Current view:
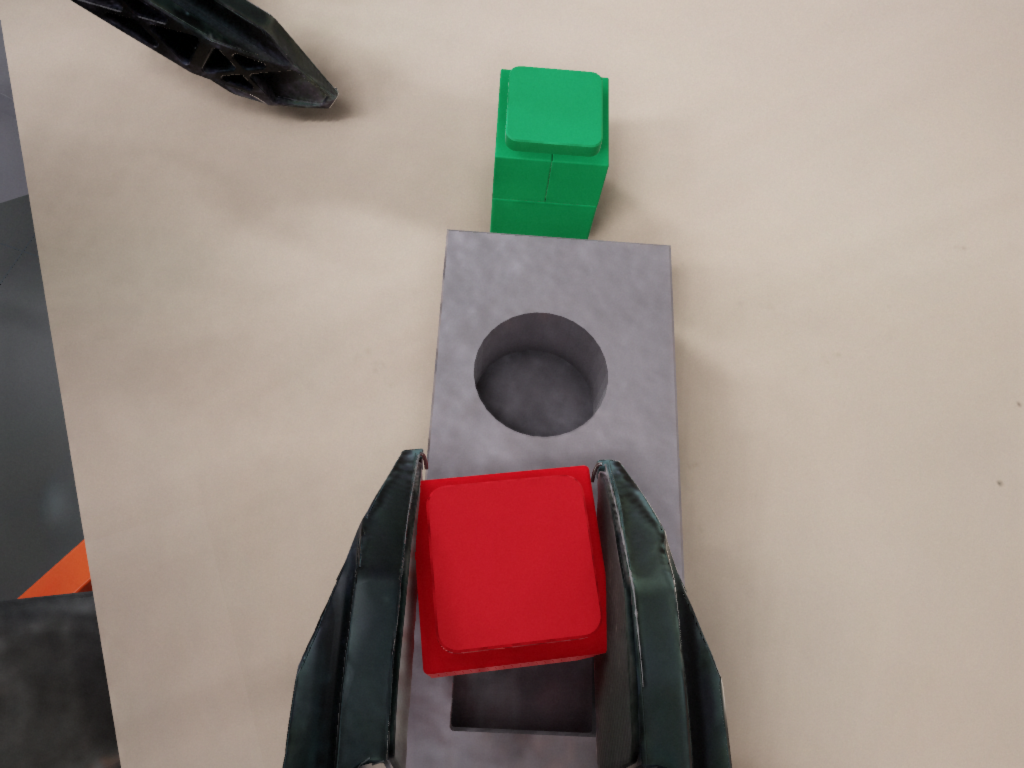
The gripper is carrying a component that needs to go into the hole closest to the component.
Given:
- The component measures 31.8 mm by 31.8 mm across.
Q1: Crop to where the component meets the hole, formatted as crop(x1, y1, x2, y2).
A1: crop(300, 330, 730, 760)
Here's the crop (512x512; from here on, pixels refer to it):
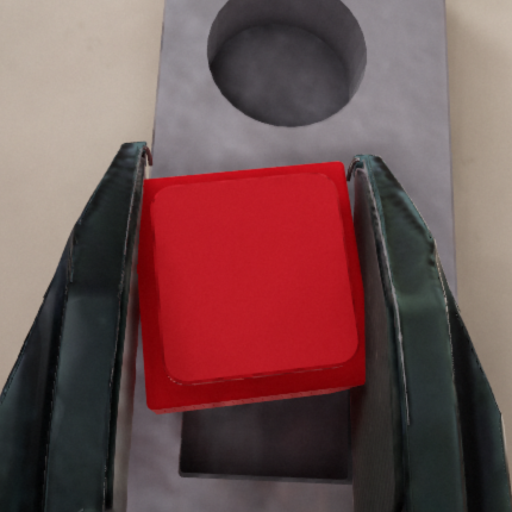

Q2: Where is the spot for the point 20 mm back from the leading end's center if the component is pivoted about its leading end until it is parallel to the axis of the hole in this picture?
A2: (241, 294)

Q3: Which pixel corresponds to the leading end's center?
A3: (235, 310)

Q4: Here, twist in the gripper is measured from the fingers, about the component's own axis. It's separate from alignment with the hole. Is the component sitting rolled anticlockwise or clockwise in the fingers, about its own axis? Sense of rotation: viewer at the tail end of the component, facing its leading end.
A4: Anticlockwise

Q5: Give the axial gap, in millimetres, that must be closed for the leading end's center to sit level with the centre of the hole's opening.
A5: Can't tell exactly from nearly end-on: roughly 0 to 12 mm. A side view would help.

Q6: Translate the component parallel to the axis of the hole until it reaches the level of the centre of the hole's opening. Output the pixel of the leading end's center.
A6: (234, 314)

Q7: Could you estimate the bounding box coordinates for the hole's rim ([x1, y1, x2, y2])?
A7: [177, 281, 369, 485]

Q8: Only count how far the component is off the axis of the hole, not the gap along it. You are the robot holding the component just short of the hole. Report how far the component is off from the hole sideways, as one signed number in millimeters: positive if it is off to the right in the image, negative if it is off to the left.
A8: -8 mm

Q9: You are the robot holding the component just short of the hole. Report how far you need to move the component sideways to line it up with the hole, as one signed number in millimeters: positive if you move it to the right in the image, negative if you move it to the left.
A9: +8 mm

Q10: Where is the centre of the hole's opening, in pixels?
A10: (276, 380)

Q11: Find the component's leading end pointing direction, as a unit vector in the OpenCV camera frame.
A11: [-0.07, 0.37, 0.93]

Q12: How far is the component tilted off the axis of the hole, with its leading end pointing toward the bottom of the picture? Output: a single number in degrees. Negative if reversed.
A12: 0

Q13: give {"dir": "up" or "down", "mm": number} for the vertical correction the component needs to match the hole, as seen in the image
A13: {"dir": "down", "mm": 12}

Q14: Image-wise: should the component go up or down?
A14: Down

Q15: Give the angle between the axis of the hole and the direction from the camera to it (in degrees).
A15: 6

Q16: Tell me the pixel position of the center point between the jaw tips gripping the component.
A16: (254, 151)

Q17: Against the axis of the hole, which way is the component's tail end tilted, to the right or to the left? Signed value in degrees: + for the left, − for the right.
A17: -1

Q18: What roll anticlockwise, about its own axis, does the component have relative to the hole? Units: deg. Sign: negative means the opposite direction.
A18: +9

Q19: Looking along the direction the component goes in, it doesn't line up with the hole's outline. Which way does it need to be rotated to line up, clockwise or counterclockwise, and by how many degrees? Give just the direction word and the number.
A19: clockwise 9

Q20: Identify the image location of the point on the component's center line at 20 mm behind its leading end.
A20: (242, 295)
